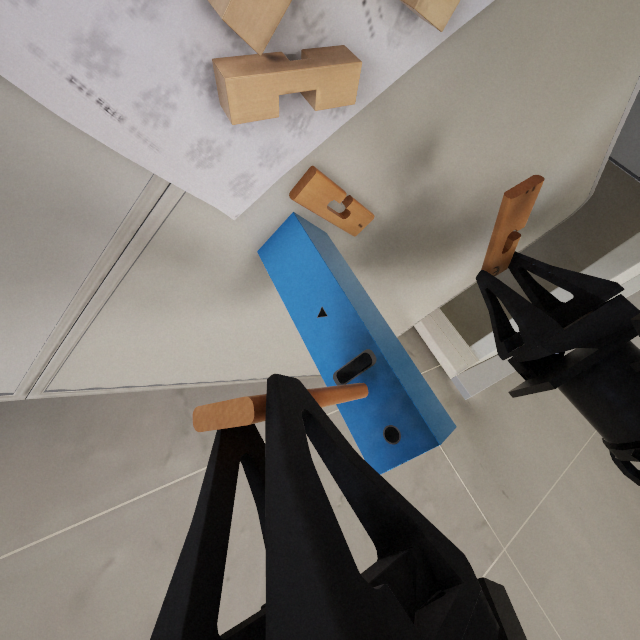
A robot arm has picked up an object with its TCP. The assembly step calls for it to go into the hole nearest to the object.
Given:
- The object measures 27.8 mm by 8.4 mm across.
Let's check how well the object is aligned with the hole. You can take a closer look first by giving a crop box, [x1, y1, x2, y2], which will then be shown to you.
[190, 260, 430, 500]
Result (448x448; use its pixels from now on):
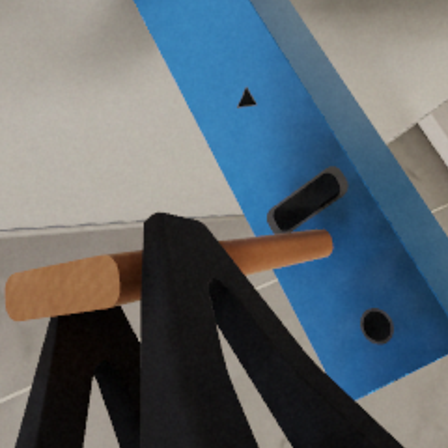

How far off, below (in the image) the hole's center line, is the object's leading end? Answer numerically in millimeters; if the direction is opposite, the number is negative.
14.1

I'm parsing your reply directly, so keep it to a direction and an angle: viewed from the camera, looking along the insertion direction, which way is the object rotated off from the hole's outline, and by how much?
clockwise 20°

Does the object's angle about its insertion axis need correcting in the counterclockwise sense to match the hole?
Yes.

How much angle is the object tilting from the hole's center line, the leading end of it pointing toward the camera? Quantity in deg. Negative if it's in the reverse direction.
-3

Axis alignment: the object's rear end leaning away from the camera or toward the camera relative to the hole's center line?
Toward

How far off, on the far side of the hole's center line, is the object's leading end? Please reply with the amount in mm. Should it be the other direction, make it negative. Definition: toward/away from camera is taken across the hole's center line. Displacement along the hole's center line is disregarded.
-3.5

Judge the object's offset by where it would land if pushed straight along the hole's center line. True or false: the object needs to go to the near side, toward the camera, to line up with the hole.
False

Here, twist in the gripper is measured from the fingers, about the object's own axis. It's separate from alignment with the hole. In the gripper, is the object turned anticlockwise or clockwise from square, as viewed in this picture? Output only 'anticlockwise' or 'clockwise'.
clockwise

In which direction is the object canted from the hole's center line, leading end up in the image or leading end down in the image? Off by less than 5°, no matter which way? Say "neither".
neither
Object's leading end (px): (290,248)
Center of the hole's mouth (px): (305,202)
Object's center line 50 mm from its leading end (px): (198,264)
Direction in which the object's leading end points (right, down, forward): [0.50, 0.13, 0.85]
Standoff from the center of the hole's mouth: 21.7 mm
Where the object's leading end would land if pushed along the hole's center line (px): (321,242)
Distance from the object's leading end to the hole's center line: 14.5 mm
